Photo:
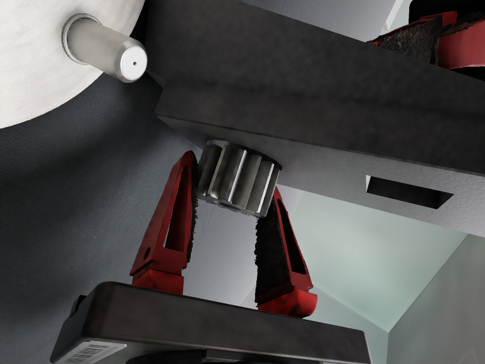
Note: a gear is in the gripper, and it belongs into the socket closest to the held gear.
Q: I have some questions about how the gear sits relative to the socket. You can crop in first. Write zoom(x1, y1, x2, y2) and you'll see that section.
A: zoom(210, 90, 340, 220)
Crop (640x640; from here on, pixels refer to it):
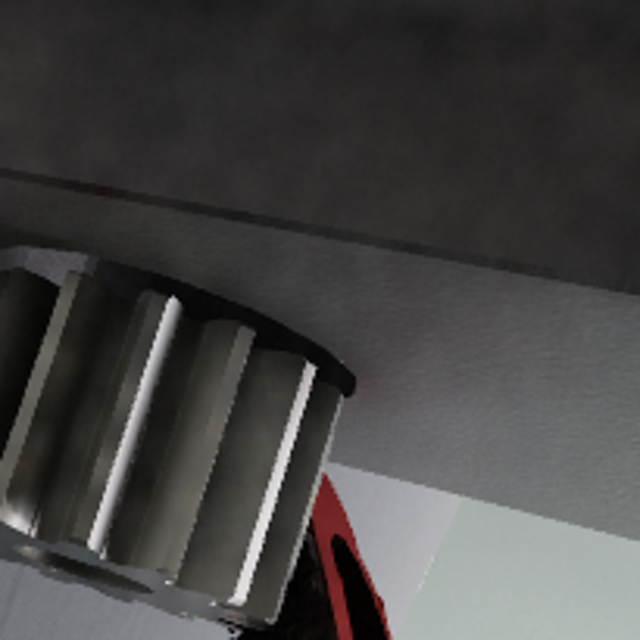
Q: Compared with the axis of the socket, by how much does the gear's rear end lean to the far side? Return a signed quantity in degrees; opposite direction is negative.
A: -3
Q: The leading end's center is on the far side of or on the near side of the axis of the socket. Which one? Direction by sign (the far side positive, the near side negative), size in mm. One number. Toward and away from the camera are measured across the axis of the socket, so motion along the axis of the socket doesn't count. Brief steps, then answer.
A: Leading end at (156, 349), socket at (169, 330)
Gap along the axis ≈ 3.0 mm
Pushed straight in, it lands at (165, 324)
Its miss has a component of 4.3 px to the near side
Scale that way ≈ 2.05 px/mm
Offset = 4.3 / 2.05 = 2.1 mm
Answer: -2.1
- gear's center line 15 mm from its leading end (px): (113, 478)
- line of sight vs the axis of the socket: 77°
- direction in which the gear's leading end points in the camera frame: [0.30, -0.93, 0.19]
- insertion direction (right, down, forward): [0.32, -0.94, 0.14]
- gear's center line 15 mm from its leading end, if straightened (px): (110, 479)
